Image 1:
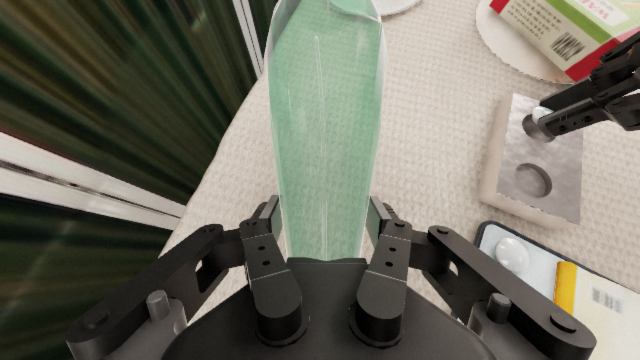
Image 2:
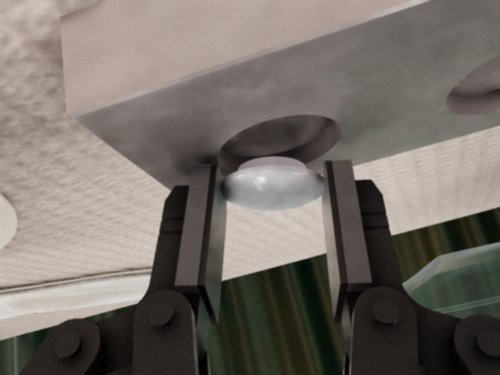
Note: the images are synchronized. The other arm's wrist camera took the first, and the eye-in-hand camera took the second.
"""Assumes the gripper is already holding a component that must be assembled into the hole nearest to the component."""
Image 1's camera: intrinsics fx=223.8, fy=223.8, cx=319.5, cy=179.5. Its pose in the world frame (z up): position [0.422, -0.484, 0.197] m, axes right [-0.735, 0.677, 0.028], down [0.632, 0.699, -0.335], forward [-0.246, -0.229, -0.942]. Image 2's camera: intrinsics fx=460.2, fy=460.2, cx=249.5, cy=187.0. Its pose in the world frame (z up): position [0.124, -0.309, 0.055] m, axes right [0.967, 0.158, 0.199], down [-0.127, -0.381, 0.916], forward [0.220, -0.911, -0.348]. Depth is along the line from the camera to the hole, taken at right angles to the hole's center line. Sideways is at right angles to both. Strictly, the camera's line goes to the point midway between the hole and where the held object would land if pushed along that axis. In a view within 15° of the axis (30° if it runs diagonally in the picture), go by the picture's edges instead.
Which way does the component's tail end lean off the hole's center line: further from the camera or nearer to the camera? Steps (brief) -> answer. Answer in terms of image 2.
If it were straight, the component would be seen about 68° from end-on
It's seen about 67° from end-on
Its tail end leans 68 - 67 = 1° nearer to the camera, so its leading end points further from the camera
Final answer: nearer
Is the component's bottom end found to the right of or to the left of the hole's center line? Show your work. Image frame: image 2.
Leading end at (272, 170), hole at (279, 148)
Gap along the axis ≈ 4.7 mm
Pushed straight in, it lands at (268, 155)
Its miss has a component of 12.5 px to the left
Scale that way ≈ 3.55 px/mm
Offset = 12.5 / 3.55 = 3.5 mm
Final answer: left
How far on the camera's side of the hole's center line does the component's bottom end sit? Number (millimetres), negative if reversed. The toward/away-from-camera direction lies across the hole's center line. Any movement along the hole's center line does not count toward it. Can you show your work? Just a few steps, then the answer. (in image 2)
Image 2: leading end at (272, 170), hole at (279, 148)
Image 1: leading end at (541, 121), hole at (539, 127)
Let g be the gap along the axis, d the offset away from image 2's camera, and s the offset to the right in image 2
s ≈ -3.5 mm
In image 2 it looks 5.6 mm out along the axis: 0.91 g + 0.41 d + 0.01 s = 5.6
In image 1 it looks -4.6 mm across the axis (down is positive): -0.85 d + 0.52 s = -4.6
Solving: g = 4.7 mm, d = 3.3 mm
Final answer: -3.3
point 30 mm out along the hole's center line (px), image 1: (570, 109)
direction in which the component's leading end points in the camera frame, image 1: [-0.14, 0.47, 0.87]
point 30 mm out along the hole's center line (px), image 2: (305, 252)
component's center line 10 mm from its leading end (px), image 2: (273, 204)
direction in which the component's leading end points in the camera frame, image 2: [-0.01, -0.93, 0.36]
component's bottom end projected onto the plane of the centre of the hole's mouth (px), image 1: (536, 124)
